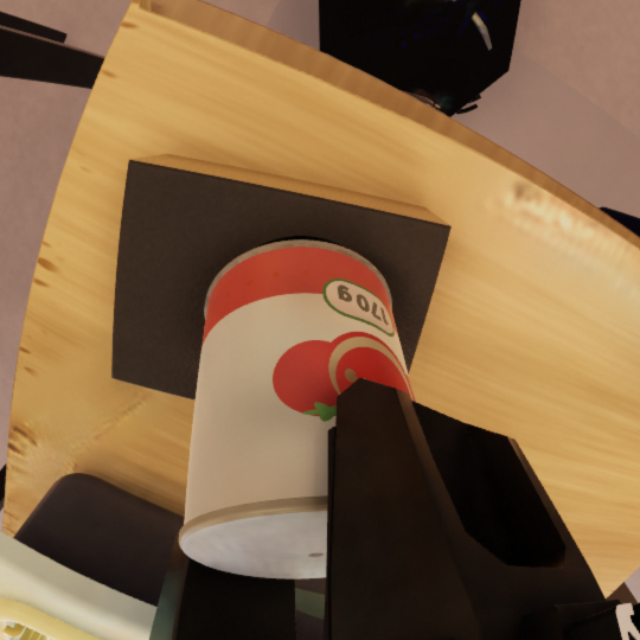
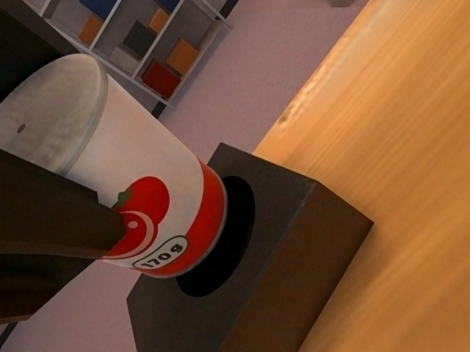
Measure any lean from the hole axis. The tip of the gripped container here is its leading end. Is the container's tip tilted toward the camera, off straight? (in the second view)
No.

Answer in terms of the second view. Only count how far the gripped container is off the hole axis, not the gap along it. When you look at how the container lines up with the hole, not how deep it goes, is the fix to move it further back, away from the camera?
No

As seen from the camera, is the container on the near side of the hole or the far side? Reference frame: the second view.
far
